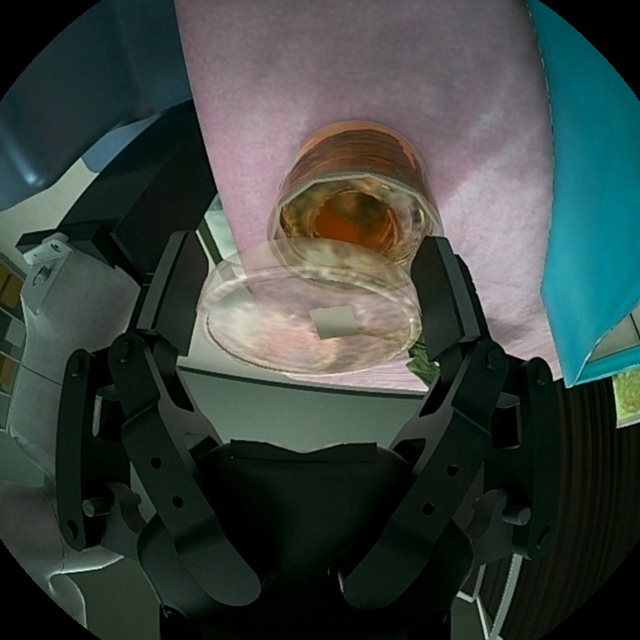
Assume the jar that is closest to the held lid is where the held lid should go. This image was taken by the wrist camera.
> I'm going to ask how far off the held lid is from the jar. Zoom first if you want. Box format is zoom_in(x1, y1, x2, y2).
zoom_in(130, 80, 490, 440)
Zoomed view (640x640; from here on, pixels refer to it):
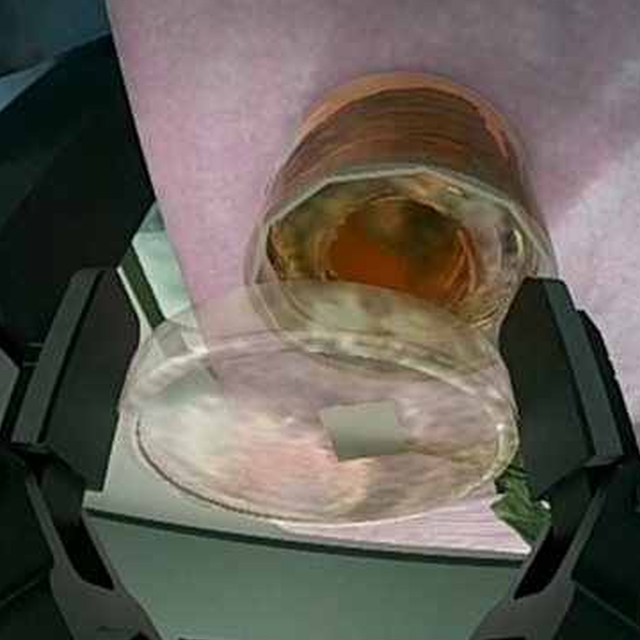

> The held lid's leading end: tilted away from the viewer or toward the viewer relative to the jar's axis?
Away

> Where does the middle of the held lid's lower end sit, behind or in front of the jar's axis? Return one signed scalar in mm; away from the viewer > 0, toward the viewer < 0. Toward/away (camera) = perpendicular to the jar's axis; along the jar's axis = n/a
4.1

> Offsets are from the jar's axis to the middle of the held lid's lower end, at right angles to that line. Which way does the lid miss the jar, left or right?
left

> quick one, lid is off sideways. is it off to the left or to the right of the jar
to the left

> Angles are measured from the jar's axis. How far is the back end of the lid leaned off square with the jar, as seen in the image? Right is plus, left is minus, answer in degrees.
6°

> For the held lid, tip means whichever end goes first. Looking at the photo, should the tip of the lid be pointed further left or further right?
It should be pointed further right.
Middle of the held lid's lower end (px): (318, 423)
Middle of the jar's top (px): (400, 295)
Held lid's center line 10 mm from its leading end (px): (316, 462)
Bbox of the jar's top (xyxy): [252, 167, 549, 375]
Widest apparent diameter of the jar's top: 298 px
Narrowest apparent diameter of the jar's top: 208 px
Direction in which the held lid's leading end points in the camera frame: [0.01, -0.87, 0.50]
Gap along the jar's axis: 38.2 mm
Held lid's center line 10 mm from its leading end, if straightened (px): (312, 463)
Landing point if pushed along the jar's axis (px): (336, 298)
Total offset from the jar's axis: 17.4 mm
